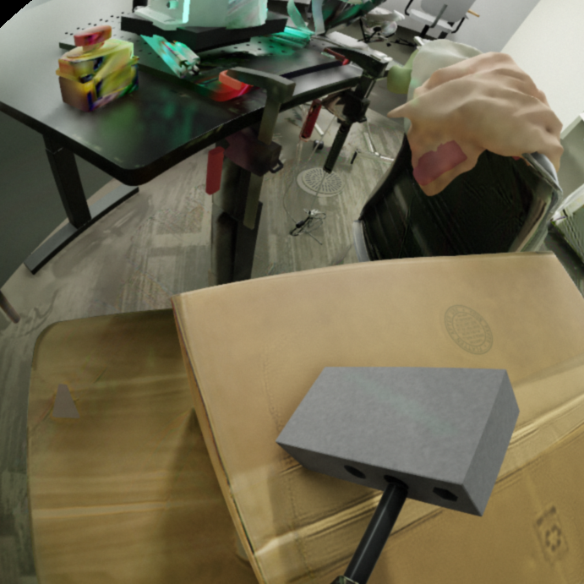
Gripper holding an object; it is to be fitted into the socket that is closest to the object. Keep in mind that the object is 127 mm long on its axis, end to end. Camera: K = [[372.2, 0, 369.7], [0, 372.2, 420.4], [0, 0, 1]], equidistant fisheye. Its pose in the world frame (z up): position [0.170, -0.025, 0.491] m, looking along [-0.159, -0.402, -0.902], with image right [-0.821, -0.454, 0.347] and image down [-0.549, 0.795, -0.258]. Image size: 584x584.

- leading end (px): [399, 486]
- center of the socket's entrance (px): [396, 482]
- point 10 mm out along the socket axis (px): [386, 501]
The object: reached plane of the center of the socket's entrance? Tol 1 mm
yes
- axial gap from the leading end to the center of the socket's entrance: 0.7 mm
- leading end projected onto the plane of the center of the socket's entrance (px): [399, 485]
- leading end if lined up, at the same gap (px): [395, 483]
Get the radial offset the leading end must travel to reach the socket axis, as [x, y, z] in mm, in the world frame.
[2.5, 0.0, 0.8]
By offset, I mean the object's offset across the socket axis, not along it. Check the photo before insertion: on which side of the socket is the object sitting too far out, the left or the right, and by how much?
The right, 2.1 mm
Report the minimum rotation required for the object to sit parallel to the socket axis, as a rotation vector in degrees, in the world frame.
[-4, 0, -1]
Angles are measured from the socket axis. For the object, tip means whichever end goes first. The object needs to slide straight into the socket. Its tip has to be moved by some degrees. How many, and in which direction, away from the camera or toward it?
4 degrees, toward the camera.
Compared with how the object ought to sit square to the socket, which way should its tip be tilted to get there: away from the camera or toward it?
Toward it
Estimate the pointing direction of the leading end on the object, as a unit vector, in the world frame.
[0.01, -1.00, -0.07]
